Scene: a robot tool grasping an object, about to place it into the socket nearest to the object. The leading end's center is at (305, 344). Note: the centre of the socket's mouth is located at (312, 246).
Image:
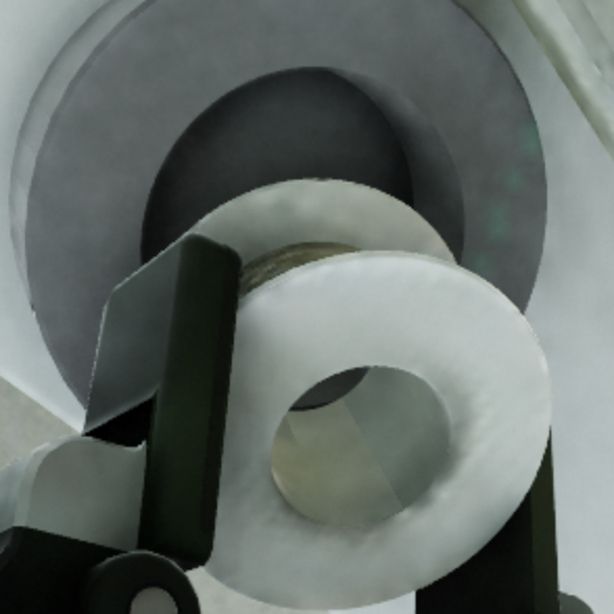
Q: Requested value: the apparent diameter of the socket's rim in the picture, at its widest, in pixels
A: 347 px
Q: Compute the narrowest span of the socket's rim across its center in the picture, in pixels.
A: 315 px
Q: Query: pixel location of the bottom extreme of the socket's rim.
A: (313, 405)
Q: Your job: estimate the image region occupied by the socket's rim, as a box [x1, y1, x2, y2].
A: [140, 66, 464, 405]
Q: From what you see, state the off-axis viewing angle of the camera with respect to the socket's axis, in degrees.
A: 24 deg
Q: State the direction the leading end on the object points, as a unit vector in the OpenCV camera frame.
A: [-0.25, -0.46, 0.85]
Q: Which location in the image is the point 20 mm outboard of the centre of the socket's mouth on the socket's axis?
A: (364, 280)
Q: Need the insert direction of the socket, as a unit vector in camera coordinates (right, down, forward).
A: [-0.37, -0.35, 0.86]
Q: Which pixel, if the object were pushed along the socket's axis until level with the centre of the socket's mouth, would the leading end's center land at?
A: (294, 334)
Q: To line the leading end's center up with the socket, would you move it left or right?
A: right
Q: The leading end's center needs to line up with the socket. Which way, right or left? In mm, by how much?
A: right, 3 mm
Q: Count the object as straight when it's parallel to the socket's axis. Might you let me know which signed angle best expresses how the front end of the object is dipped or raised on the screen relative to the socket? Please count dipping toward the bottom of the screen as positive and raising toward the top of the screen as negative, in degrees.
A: -6°
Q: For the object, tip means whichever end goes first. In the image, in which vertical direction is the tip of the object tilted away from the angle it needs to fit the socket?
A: Up
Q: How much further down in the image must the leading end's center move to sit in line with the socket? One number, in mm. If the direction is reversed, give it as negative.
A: -14
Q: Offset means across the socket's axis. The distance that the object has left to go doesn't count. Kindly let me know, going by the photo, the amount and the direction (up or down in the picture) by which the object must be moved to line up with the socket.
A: Up, 14 mm
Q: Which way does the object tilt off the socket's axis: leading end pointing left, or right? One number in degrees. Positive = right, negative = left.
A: 7
